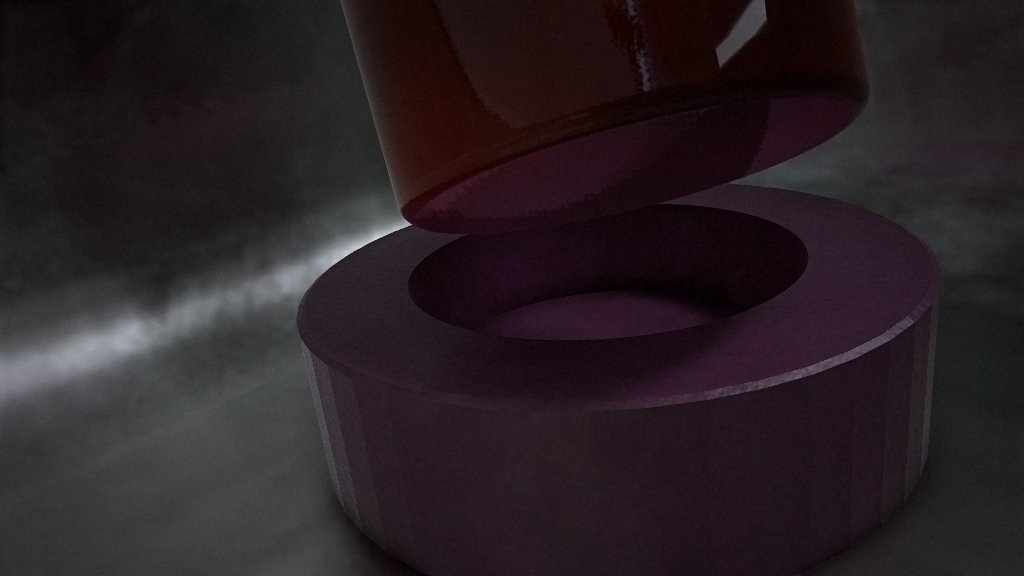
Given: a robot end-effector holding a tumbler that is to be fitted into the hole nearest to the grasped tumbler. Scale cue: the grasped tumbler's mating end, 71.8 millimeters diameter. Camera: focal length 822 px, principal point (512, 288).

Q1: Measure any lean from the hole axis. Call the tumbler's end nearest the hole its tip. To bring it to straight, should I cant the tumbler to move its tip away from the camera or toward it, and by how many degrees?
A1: Tip away from the camera, 24.5°
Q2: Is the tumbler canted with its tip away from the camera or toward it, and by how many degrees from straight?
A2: Tip toward the camera, 24.5°
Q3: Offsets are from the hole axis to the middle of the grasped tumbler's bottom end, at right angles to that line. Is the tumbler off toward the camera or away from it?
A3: toward
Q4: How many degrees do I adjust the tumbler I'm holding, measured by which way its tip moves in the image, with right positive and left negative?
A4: -8.6°
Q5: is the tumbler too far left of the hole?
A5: no
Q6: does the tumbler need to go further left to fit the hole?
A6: yes
